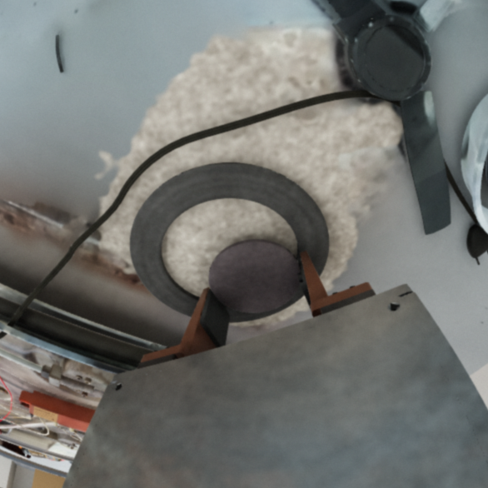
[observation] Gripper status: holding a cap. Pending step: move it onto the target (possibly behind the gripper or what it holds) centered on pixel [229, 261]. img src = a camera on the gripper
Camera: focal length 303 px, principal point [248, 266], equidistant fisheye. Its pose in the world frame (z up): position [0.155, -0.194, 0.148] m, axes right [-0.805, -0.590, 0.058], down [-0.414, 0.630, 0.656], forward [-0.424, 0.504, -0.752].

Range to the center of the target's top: 18.7 cm
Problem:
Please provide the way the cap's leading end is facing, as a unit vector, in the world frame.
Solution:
[-0.06, 0.03, -1.00]
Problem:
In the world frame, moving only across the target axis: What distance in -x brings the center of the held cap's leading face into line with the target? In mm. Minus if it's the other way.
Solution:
-18.6
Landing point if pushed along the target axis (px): [254, 273]
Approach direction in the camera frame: [-0.06, -0.66, 0.75]
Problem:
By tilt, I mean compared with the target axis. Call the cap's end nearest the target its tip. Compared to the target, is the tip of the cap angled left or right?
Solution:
Right.
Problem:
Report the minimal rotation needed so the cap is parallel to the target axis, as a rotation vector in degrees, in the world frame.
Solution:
[-2, -3, 0]
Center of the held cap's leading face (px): [254, 276]
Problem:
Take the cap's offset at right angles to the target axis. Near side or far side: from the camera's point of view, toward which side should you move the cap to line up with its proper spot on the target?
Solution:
Near side
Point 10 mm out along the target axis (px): [230, 272]
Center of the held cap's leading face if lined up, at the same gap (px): [229, 265]
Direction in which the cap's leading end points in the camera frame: [-0.03, -0.61, 0.79]
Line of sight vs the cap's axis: 40.0°
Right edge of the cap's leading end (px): [300, 274]
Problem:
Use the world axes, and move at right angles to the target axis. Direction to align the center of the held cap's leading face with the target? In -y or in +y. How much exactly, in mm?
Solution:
+y, 0.7 mm
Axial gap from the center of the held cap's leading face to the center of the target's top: 3.6 mm
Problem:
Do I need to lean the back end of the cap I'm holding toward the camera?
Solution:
No.
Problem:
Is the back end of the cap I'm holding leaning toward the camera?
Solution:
Yes.
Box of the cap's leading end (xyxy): [209, 238, 300, 308]
